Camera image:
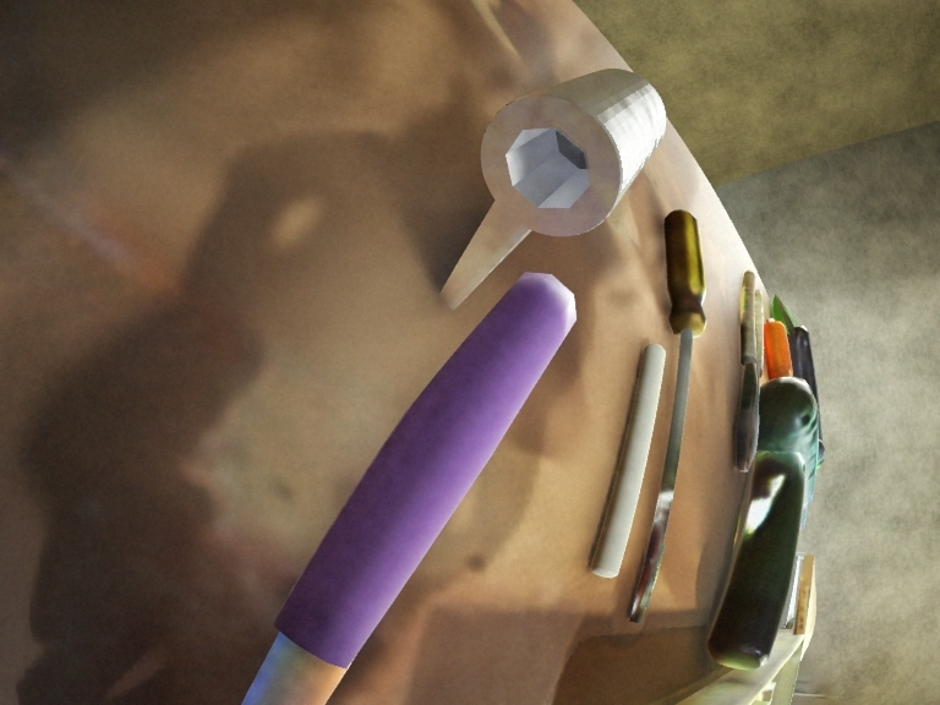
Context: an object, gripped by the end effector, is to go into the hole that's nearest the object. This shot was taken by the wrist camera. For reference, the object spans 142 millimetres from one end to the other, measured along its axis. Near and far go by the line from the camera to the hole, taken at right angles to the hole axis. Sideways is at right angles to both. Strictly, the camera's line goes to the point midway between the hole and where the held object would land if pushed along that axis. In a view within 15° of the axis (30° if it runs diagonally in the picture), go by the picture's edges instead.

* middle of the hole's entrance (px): (546, 169)
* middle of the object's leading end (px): (543, 302)
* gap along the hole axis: 5.9 mm
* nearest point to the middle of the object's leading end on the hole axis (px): (531, 180)
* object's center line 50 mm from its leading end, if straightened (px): (358, 545)
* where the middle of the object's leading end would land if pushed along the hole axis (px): (555, 285)
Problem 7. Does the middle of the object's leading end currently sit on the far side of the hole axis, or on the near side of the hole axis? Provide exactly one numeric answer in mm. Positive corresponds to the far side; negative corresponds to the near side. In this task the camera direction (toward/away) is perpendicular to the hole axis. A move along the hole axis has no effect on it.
16.9
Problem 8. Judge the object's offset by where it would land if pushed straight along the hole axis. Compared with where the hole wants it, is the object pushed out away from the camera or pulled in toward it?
Pushed out
